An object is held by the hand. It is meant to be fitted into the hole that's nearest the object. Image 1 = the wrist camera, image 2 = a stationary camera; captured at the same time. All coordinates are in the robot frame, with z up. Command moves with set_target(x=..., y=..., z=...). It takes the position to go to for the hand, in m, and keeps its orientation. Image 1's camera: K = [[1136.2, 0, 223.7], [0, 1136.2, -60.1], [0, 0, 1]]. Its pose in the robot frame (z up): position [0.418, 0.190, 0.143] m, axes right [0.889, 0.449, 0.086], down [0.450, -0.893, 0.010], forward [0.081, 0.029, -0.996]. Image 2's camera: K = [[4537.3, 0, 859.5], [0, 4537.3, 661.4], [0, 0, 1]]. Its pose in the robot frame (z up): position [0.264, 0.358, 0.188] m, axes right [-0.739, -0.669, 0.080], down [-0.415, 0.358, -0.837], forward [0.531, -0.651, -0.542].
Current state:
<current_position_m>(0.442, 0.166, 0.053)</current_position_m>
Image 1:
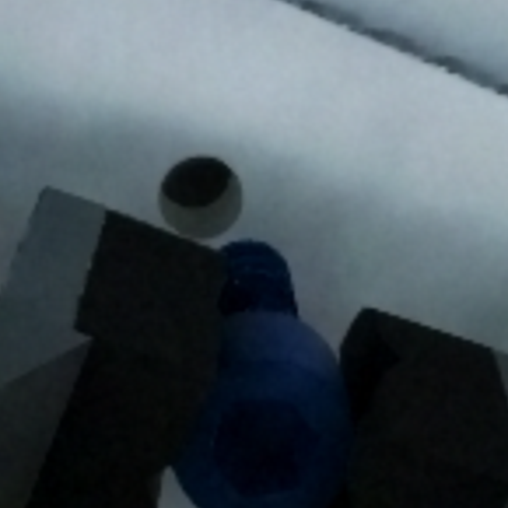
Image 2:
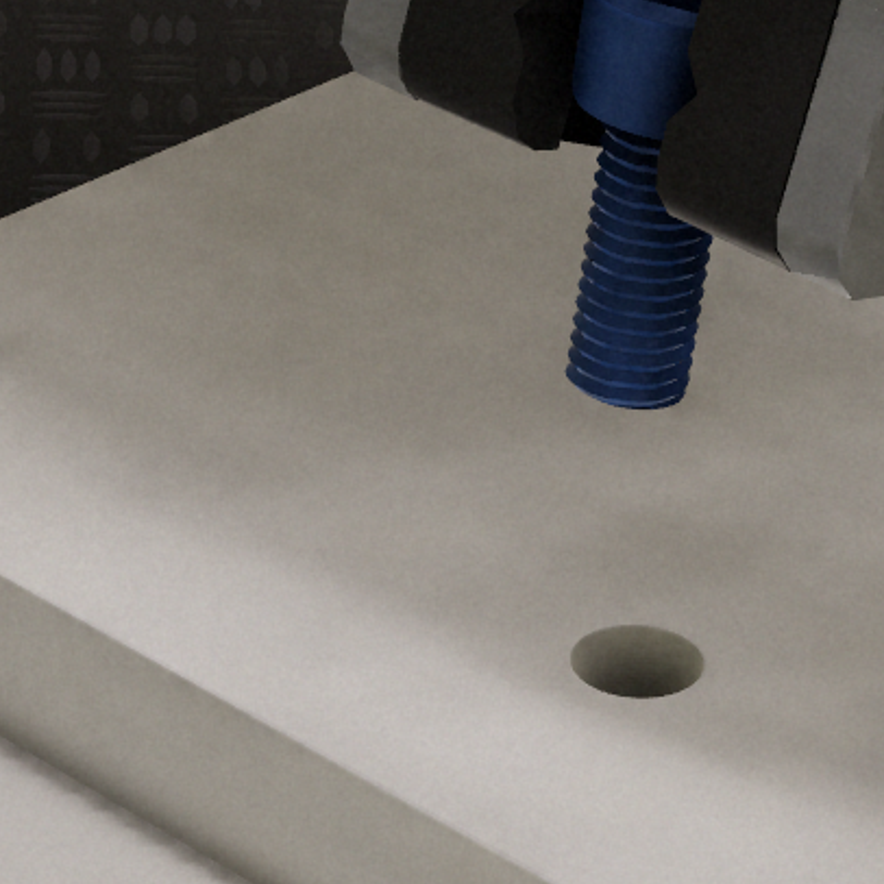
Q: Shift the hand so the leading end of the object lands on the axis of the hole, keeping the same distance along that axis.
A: set_target(x=0.438, y=0.167, z=0.053)
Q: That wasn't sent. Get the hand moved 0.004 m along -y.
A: set_target(x=0.442, y=0.162, z=0.053)
